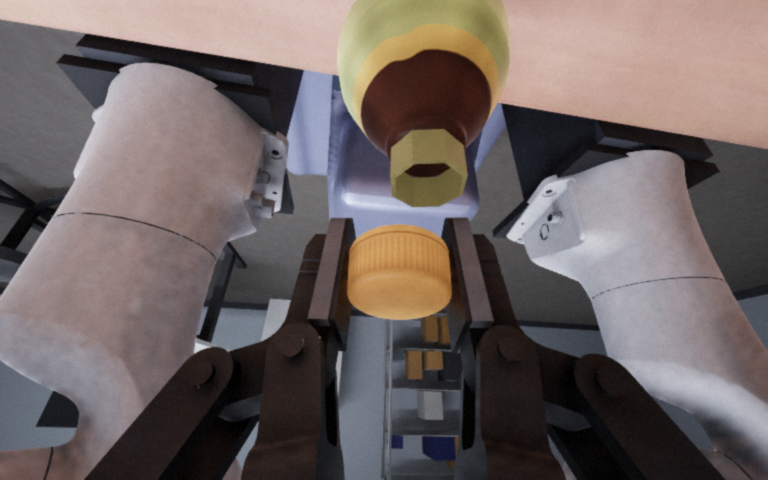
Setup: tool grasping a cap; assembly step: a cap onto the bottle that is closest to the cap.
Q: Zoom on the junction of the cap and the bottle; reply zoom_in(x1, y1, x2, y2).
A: zoom_in(260, 100, 490, 330)
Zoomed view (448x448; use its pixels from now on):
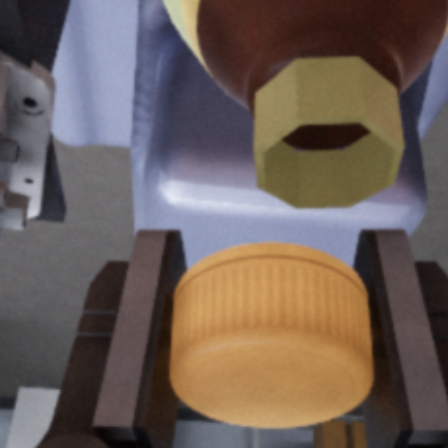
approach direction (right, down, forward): [0.03, -0.89, 0.46]

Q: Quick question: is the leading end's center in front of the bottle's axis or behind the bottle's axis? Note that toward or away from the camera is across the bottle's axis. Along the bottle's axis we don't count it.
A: behind

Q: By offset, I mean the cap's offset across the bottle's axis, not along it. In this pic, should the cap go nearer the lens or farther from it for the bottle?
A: Nearer
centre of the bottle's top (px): (326, 168)
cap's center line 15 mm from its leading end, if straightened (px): (269, 389)
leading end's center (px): (270, 301)
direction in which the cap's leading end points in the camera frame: [0.03, -0.79, 0.62]

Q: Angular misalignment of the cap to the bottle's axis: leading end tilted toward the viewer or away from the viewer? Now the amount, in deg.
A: away, 11°
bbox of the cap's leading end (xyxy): [175, 237, 366, 349]
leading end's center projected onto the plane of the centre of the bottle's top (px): (270, 193)
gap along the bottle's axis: 21.9 mm

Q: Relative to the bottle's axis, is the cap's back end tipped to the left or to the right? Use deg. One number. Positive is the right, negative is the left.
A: +1
